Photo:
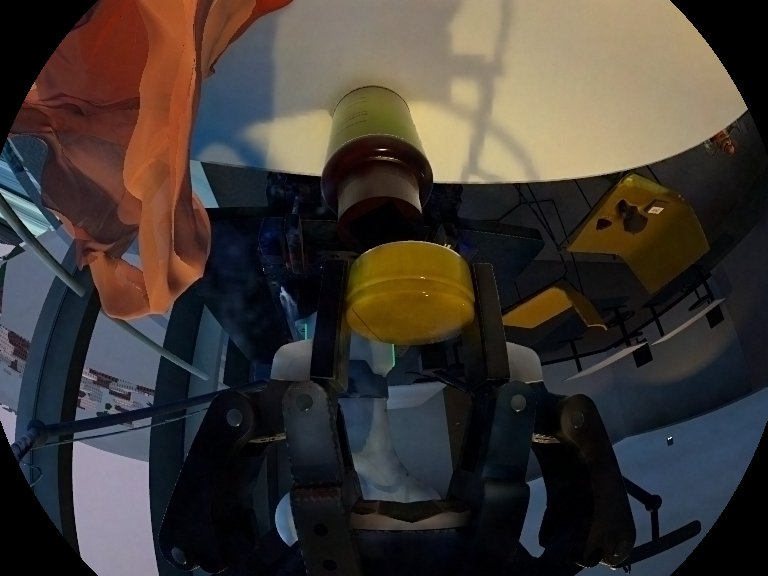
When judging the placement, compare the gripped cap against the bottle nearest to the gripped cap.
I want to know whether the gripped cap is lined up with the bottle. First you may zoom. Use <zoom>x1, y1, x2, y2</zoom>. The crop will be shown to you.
<zoom>290, 150, 500, 360</zoom>
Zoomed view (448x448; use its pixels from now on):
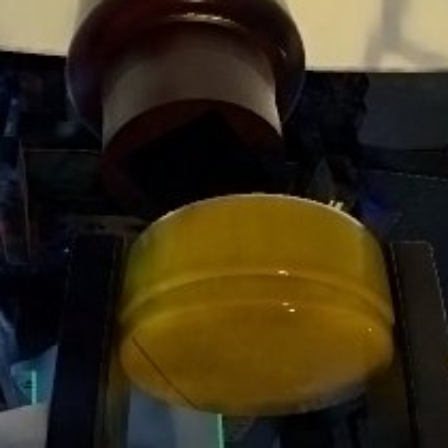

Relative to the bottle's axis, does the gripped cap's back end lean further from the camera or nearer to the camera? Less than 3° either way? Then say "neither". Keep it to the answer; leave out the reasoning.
neither

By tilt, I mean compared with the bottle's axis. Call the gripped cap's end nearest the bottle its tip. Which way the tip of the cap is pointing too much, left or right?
It points too much to the right.

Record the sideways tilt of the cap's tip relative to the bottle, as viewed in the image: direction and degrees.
Right, 6°

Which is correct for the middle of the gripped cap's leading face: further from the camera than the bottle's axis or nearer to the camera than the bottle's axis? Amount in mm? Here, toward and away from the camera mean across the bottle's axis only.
2 mm further

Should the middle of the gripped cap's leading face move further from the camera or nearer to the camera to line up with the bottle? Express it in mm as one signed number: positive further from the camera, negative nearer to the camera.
-2
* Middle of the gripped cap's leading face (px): [255, 277]
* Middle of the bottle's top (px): [194, 170]
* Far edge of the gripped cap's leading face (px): [258, 336]
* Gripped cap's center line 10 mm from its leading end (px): [256, 335]
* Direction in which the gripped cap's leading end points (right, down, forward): [0.04, -0.86, 0.51]
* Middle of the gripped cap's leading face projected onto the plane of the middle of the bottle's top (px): [240, 173]
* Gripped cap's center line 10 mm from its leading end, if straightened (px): [263, 334]
